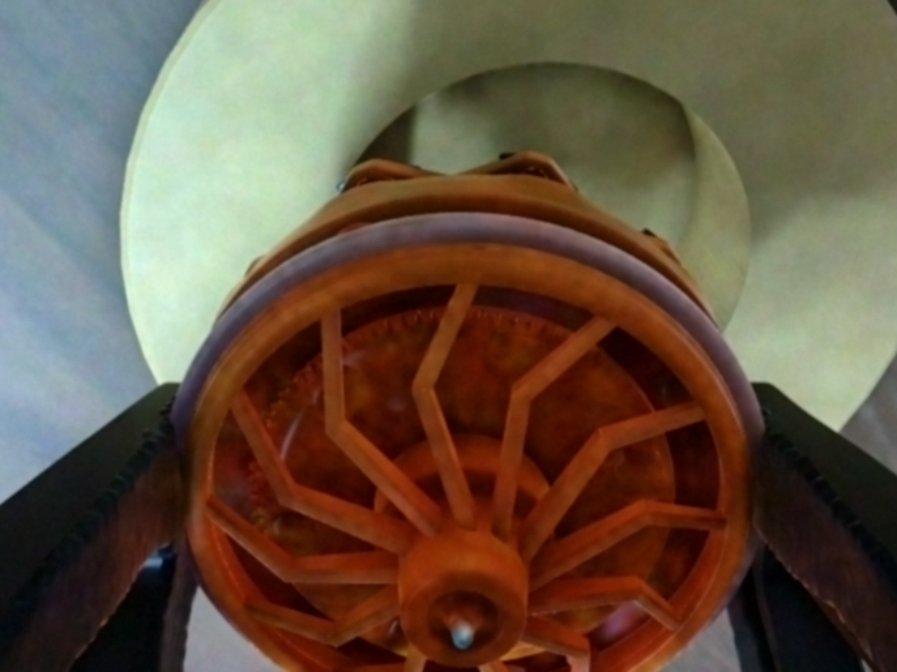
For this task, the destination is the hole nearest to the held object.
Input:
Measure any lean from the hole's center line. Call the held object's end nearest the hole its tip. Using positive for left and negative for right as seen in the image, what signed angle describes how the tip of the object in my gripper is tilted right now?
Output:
-5°
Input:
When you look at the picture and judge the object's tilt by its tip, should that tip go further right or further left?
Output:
The tip should go further left.
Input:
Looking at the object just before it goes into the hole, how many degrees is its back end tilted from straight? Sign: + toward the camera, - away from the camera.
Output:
+5°
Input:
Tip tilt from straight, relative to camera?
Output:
5° away from the camera.
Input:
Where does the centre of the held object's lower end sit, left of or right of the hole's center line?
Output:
left
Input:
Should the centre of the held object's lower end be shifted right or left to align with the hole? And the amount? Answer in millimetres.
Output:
right, 10.8 mm
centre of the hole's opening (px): (538, 268)
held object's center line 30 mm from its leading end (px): (463, 566)
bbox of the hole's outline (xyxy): [321, 62, 750, 442]
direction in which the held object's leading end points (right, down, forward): [0.04, -0.34, 0.94]
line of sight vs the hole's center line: 31 degrees
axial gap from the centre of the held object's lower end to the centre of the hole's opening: 20.2 mm
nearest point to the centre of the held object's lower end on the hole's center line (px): (568, 360)
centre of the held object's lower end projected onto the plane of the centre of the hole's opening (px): (449, 271)
